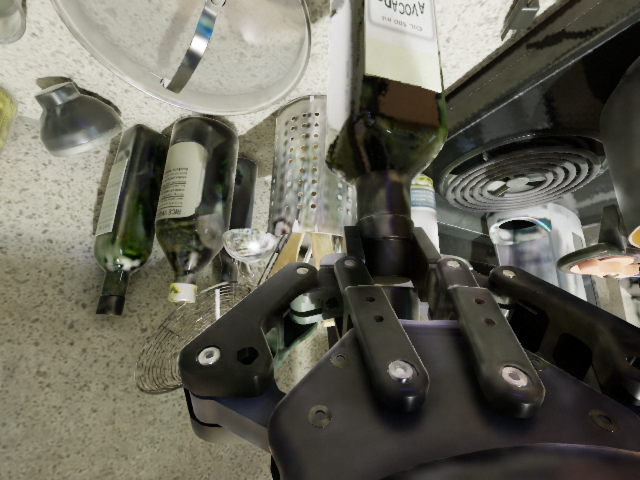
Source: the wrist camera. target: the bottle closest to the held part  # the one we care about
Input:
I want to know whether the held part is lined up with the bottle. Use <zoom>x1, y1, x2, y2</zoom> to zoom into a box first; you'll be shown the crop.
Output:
<zoom>350, 240, 450, 340</zoom>
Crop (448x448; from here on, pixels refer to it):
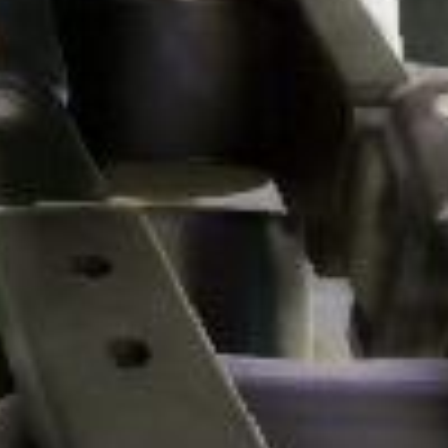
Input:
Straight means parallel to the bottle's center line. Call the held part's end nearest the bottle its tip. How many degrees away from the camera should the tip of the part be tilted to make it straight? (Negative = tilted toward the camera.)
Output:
4°
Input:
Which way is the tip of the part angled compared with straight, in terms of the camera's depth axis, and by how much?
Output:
Toward the camera, 4°
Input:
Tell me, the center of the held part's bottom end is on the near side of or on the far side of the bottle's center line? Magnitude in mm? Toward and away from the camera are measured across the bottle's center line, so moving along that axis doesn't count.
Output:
Hard to tell from this view: probably between 11 mm to the near side and 1 mm to the far side. I'd look again from closer, or from another side.
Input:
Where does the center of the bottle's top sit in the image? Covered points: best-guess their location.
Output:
(160, 182)
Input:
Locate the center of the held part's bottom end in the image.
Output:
(159, 217)
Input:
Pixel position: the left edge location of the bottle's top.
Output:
(46, 182)
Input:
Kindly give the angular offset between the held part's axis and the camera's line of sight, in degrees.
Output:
85
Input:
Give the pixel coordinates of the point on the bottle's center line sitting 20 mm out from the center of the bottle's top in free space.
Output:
(166, 368)
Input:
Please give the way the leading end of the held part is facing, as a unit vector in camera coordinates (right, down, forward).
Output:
[0.02, -0.97, 0.23]
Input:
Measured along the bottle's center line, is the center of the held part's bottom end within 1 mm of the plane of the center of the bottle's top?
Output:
No
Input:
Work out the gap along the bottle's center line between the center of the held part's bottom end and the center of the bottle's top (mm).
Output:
5
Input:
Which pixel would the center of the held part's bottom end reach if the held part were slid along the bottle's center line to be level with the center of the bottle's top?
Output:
(158, 174)
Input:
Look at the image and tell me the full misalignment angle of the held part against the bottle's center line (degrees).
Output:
4
